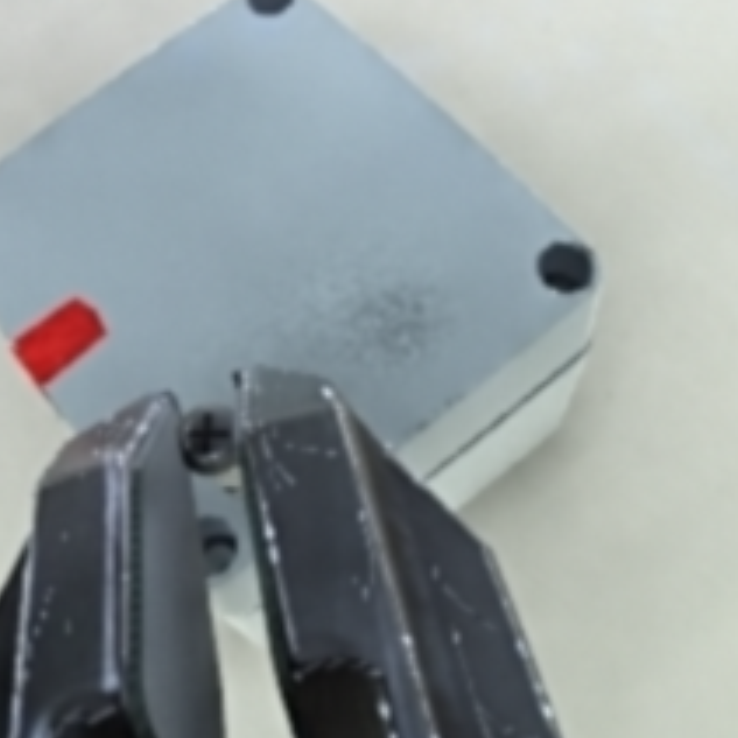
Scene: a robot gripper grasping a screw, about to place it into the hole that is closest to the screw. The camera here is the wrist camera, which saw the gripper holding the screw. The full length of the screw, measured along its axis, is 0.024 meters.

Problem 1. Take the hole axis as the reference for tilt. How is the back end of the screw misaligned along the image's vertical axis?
Tilted down

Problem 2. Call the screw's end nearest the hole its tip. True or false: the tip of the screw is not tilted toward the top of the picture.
False

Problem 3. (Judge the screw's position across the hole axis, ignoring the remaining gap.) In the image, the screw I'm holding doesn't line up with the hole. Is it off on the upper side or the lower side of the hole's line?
upper

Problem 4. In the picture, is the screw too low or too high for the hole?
It's too high in the picture.

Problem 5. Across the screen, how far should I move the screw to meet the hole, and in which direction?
7 mm to the left

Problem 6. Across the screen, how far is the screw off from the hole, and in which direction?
7 mm to the right

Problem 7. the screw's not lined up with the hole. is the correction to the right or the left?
to the left
